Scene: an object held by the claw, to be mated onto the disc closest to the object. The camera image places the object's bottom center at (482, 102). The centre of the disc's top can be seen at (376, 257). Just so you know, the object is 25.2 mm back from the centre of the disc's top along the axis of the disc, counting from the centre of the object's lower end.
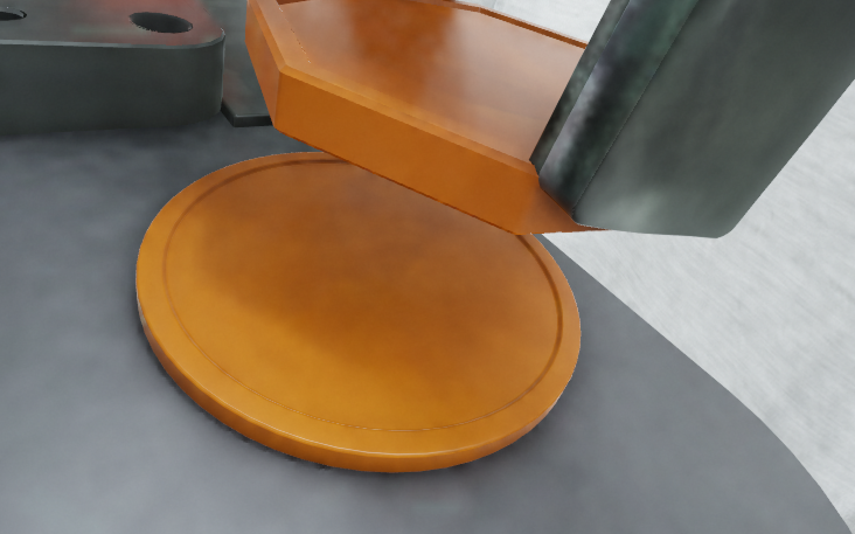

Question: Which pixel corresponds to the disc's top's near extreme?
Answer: (306, 443)
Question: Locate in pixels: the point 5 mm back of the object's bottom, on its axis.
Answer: (493, 68)
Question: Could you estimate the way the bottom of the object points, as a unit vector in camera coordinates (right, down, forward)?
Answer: [-0.24, 0.81, 0.54]
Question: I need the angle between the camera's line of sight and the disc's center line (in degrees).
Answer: 52
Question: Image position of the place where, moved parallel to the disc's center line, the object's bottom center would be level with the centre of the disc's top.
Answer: (437, 240)
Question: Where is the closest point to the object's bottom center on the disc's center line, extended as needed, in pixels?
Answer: (415, 107)
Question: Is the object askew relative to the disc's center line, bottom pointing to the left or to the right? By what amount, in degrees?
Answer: 1 degree right
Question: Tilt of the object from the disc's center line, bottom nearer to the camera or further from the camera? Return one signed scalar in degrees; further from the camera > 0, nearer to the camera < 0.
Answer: -1
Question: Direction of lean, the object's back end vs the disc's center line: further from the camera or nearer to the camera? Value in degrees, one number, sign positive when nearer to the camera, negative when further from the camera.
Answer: -1
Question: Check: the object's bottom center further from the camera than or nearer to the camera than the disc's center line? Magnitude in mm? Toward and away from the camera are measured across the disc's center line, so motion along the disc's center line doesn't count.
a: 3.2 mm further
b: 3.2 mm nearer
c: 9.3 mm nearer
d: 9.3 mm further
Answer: d
